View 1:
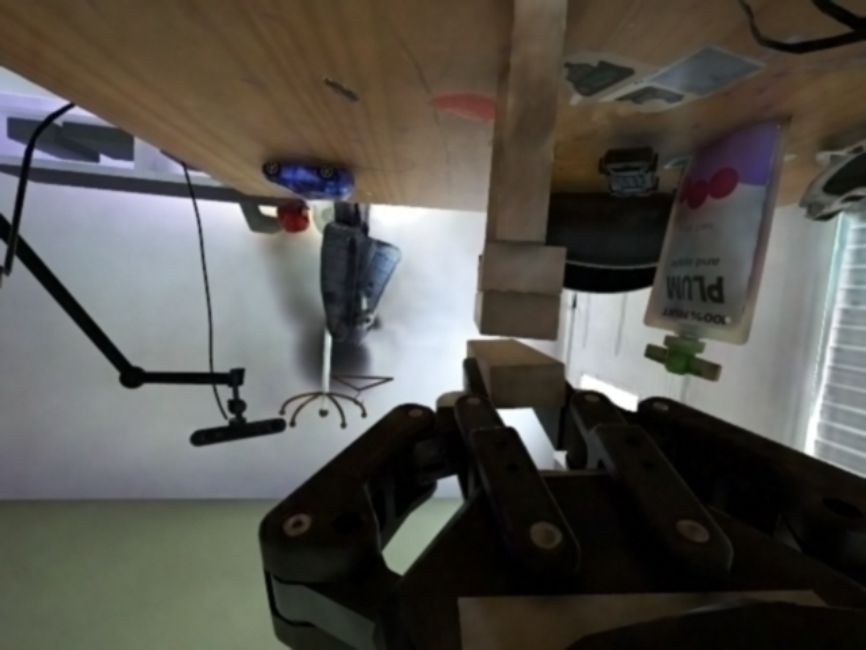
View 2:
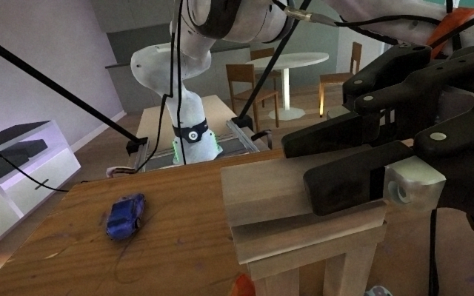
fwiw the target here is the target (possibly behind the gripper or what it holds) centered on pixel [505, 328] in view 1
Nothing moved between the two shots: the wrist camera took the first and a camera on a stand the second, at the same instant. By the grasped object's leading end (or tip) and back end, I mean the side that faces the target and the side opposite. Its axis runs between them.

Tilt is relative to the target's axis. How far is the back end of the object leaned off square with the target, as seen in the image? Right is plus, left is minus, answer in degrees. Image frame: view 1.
6°
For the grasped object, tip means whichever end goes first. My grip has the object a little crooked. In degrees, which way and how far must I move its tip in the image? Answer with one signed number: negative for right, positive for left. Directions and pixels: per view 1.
-6°
